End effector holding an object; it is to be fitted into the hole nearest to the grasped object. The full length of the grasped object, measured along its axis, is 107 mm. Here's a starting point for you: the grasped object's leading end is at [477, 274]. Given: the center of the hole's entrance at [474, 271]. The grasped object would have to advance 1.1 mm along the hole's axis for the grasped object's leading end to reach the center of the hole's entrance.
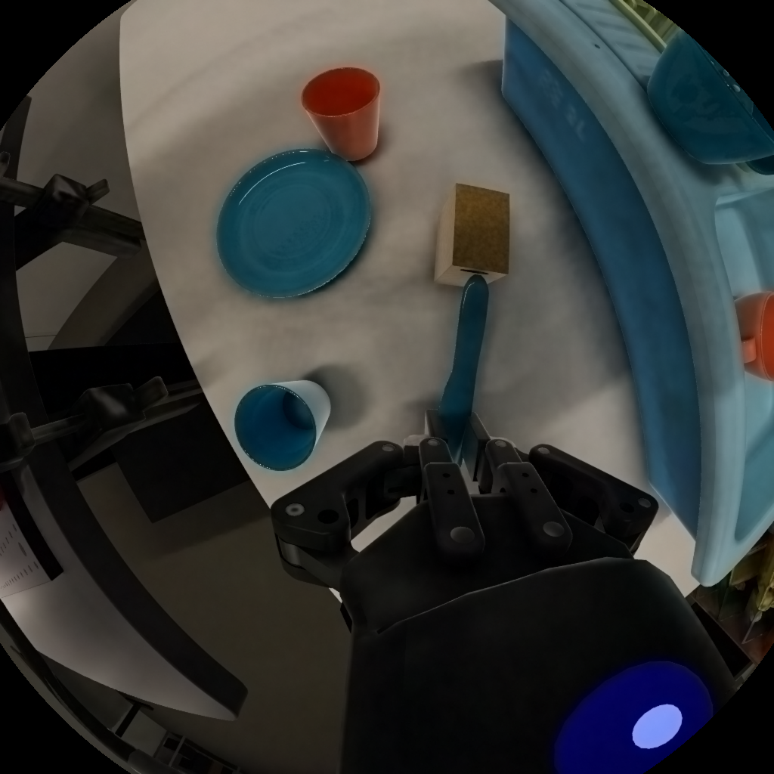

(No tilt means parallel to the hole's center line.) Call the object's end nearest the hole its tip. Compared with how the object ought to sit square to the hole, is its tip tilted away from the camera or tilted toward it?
Toward it
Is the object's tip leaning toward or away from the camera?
It's leaning toward the camera.
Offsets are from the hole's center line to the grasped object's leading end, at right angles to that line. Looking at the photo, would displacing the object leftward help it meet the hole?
Yes
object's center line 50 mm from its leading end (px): [464, 378]
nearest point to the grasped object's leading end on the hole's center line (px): [474, 274]
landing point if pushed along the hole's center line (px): [478, 272]
